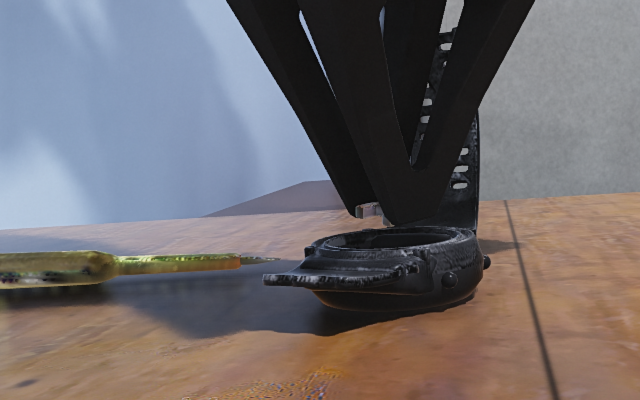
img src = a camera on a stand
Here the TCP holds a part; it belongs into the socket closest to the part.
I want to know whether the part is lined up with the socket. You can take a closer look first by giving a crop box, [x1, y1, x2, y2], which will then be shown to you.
[290, 120, 530, 360]
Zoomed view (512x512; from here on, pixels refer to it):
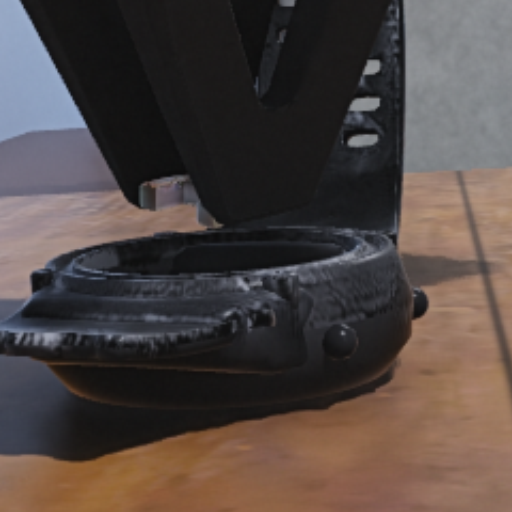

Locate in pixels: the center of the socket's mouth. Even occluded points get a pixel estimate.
(217, 251)

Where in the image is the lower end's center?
(207, 210)

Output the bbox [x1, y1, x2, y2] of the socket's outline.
[79, 231, 357, 275]

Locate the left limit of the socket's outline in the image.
(78, 261)

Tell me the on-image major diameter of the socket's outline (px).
279 px

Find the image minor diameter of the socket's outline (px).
39 px

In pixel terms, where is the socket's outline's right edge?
(358, 242)

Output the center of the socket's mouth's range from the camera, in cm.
21.4 cm

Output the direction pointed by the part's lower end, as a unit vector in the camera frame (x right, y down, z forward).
[0.01, 0.97, 0.24]

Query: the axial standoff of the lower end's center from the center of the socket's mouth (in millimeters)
5.3 mm

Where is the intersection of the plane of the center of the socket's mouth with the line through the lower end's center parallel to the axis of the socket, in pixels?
(210, 250)

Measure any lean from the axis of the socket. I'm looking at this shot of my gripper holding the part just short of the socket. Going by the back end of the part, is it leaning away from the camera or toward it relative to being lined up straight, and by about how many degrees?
Toward the camera, 8°

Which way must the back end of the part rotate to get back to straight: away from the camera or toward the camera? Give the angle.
Away from the camera, 8°

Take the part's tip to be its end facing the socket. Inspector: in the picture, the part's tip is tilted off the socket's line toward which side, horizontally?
Left

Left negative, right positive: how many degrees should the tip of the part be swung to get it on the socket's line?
4°
